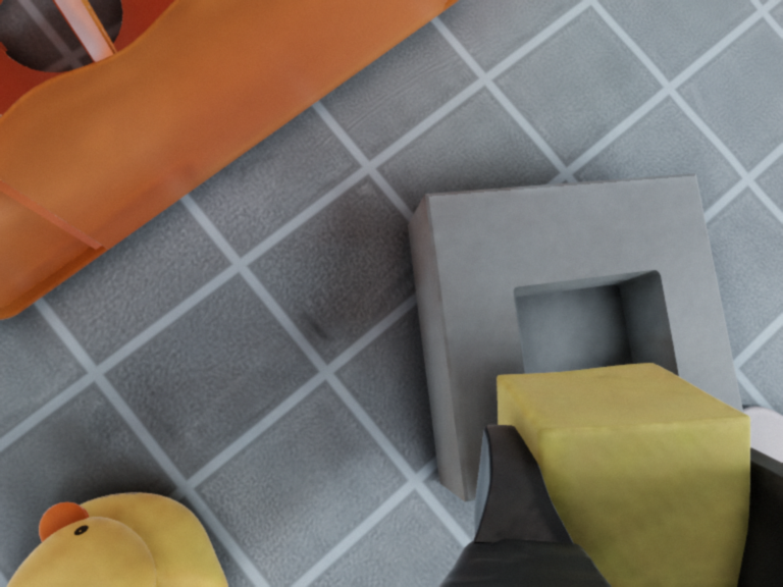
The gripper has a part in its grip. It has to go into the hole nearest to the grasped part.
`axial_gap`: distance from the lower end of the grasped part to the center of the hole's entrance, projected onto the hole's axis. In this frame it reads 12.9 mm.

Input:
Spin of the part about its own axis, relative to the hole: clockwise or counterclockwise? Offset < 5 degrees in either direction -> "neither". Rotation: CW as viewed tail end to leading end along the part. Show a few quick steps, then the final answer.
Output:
Across its leading end, its midline runs from (497, 449) to (654, 441)
Matched to the hole, that would run from (497, 453) to (654, 437)
So it's rolled about 3° clockwise
So: neither
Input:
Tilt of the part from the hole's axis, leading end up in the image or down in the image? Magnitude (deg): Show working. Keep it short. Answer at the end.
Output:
Leading end at (575, 445)
30 mm back along its center line: (629, 510)
If it were straight, that would be at (649, 460)
The difference has a component of 50.7 px down in the image
At about 6.18 px/mm, that's 50.7 / 6.18 = 8.2 mm
Its tail end leans asin(8.2 / 30) = 16° that way, so its leading end points up in the image
So: Up, 16 degrees
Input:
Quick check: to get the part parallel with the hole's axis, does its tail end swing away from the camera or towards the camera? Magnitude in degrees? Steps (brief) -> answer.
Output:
Leading end at (575, 445)
30 mm back along its center line: (629, 510)
If it were straight, that would be at (649, 460)
The difference has a component of 18.1 px towards the camera
At about 5.63 px/mm, that's 18.1 / 5.63 = 3.2 mm
Its tail end leans asin(3.2 / 30) = 6° that way, so its leading end points away from the camera
So: Away, 6 degrees
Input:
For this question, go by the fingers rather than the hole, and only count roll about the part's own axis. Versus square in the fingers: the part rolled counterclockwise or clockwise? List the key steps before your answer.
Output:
Across its leading end, its midline runs from (497, 449) to (654, 441)
Square in the fingers, that would run from (497, 440) to (653, 450)
So it's rolled about 7° counterclockwise
So: Counterclockwise
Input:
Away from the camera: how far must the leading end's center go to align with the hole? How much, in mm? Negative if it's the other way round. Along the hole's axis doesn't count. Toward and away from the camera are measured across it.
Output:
12.4
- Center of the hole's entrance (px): (599, 356)
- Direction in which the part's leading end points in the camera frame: [0.00, -0.11, 0.99]
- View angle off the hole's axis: 26 degrees
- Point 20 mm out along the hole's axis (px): (642, 351)
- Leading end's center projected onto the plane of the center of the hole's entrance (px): (553, 441)
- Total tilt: 17 degrees
